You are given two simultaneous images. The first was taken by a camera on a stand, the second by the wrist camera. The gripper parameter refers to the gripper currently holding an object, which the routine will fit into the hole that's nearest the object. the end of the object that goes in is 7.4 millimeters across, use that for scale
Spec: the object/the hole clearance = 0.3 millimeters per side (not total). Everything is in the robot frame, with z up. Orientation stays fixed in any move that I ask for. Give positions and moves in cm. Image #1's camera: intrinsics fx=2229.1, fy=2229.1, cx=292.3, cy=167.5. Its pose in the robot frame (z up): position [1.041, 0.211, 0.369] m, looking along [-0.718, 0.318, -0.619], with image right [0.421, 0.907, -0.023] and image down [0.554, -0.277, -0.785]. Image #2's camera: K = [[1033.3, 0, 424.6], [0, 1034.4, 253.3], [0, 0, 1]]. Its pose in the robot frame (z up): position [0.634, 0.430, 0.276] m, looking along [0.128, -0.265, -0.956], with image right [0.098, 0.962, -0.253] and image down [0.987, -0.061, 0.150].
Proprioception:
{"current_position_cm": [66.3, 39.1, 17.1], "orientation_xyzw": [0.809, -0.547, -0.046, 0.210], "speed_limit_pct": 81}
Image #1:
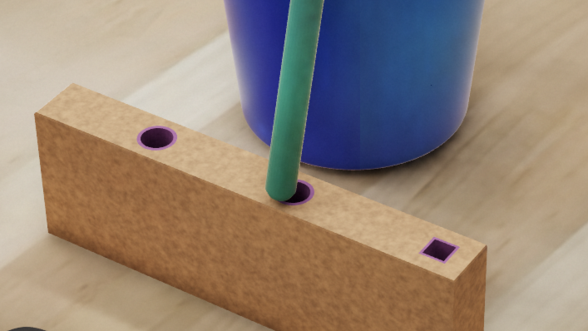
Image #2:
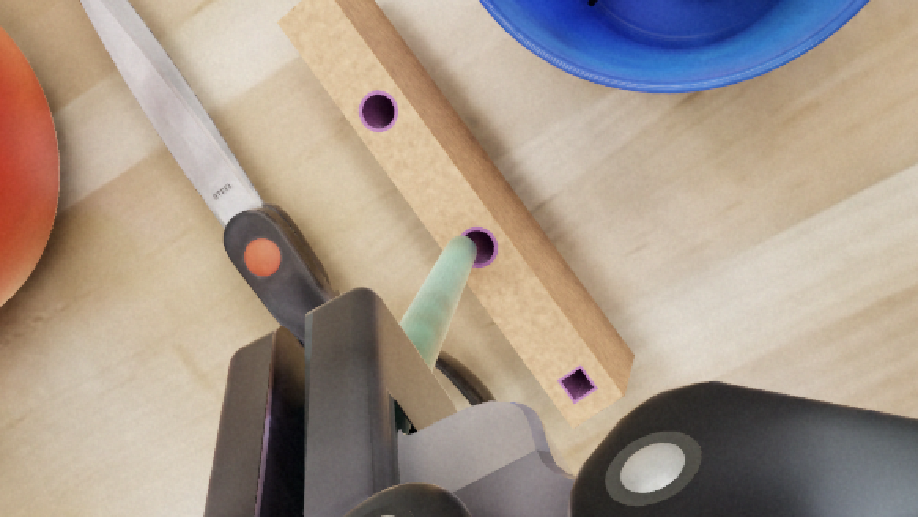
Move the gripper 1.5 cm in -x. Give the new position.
[64.8, 39.1, 17.1]
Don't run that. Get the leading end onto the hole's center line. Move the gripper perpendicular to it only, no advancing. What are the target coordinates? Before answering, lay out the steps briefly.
Now at [66.3, 39.1, 17.1]
Move by [0.0, 0.4, 0.0]
x: 66.3 + 0.0 = 66.3
y: 39.1 + 0.4 = 39.5
z: 17.1 + 0.0 = 17.1
Answer: [66.3, 39.5, 17.1]
